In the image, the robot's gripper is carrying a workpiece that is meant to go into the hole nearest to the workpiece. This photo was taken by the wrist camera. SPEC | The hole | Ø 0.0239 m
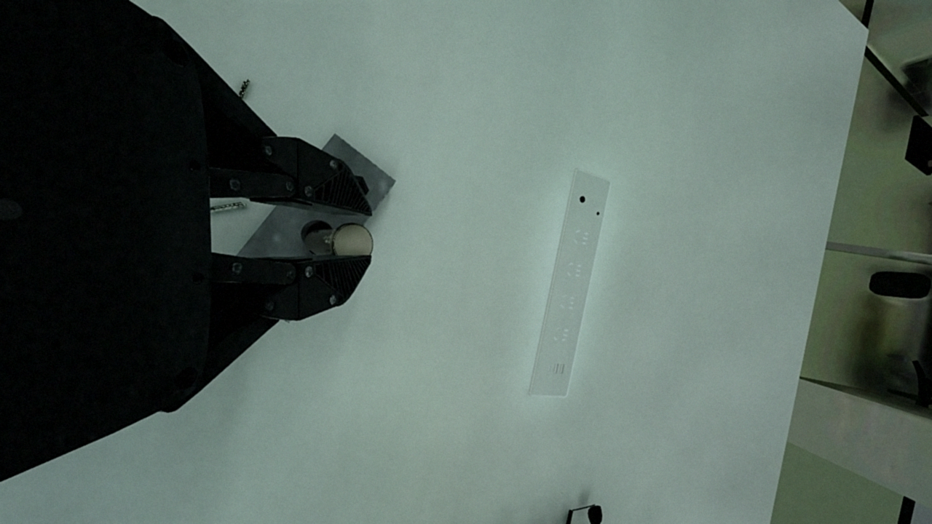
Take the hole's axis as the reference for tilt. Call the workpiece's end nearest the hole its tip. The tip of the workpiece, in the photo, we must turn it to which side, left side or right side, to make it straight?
right
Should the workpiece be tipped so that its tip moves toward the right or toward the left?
Its tip should move toward the right.
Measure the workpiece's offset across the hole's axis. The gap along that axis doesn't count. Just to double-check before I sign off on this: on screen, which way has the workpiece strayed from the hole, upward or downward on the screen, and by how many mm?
Downward, 5.9 mm
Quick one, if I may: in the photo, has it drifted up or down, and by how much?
Down, 5.9 mm
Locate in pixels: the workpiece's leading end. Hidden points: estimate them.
(318, 242)
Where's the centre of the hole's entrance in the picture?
(317, 235)
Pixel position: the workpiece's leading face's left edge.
(304, 242)
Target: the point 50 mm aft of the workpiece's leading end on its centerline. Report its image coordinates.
(344, 243)
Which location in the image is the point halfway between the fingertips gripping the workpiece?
(353, 244)
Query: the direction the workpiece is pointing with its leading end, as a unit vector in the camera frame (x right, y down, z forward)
[-0.70, -0.06, 0.71]
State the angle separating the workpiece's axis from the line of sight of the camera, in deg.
18 degrees
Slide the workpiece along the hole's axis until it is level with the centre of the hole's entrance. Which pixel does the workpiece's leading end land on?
(320, 242)
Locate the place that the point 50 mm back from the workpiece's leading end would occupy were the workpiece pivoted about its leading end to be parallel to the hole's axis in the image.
(307, 243)
